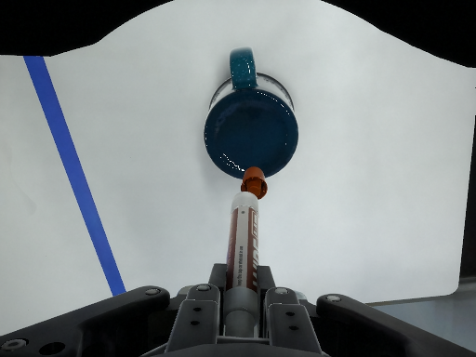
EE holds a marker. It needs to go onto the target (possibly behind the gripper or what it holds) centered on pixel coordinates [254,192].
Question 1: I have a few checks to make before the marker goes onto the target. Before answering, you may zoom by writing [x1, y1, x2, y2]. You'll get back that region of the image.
[200, 150, 300, 250]
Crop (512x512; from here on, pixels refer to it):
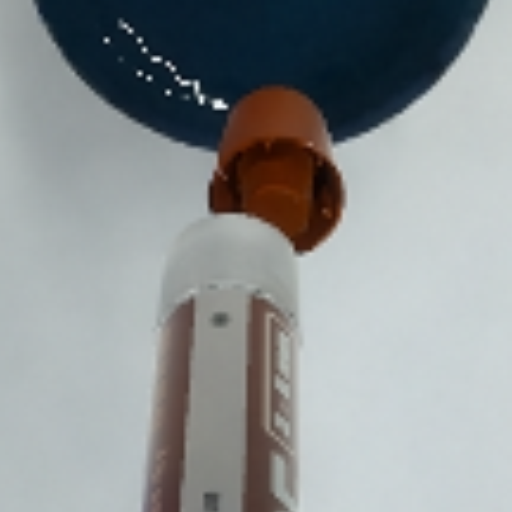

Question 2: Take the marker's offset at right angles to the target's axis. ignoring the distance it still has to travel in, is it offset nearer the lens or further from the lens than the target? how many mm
further from the lens, 3.0 mm

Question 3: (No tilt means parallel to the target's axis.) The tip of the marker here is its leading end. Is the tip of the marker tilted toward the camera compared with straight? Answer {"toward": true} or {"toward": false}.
{"toward": true}

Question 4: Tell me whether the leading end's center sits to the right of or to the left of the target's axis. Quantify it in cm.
Left, 0.58 cm

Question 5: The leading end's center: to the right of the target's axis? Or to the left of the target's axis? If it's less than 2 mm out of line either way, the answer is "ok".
Left

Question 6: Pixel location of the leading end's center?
(230, 271)

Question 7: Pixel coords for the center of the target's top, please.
(276, 216)

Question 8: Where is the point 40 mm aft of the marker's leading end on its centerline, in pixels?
(222, 472)

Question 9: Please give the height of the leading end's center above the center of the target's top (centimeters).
1.03 cm

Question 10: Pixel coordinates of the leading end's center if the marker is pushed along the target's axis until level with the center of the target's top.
(232, 235)
